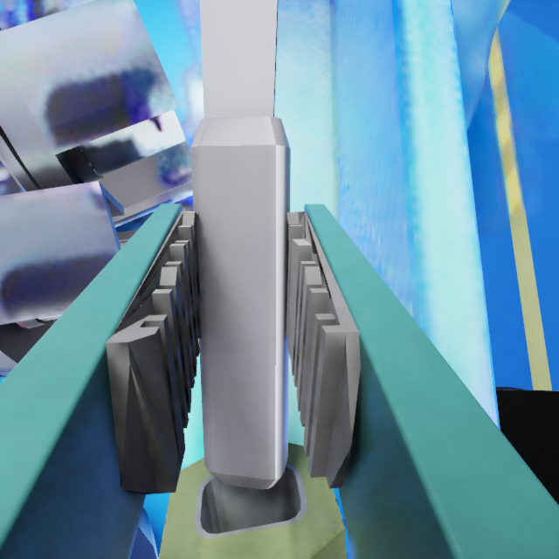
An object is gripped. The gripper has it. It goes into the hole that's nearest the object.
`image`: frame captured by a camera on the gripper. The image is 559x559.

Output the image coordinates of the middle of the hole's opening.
(250, 497)
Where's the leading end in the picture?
(247, 473)
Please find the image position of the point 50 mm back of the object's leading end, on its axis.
(243, 259)
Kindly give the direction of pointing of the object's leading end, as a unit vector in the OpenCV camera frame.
[0.00, 0.97, 0.23]
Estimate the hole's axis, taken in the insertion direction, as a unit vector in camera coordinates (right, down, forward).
[0.09, 0.95, 0.31]
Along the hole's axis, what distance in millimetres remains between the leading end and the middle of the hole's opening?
2.6 mm
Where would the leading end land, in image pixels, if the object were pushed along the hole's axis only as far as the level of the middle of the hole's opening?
(248, 482)
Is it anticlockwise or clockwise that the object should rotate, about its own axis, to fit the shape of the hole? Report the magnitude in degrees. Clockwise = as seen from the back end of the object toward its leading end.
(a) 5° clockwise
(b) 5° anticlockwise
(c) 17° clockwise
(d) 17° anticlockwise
d
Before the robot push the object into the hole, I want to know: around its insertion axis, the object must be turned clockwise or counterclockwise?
Counterclockwise
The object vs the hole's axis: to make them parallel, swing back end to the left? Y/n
yes
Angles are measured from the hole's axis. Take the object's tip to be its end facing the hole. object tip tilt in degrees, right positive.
-6
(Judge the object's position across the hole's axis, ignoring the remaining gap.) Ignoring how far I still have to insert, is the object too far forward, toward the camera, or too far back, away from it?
It's too far back.
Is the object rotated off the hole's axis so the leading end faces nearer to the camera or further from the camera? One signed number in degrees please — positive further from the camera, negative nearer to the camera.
-4
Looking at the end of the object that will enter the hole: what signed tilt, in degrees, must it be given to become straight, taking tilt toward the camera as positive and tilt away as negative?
-4°
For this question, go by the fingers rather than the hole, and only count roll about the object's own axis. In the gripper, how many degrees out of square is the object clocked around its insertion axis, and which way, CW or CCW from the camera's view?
14° CW
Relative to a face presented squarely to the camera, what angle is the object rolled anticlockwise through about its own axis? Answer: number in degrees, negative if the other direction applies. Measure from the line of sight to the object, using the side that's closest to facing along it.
-16
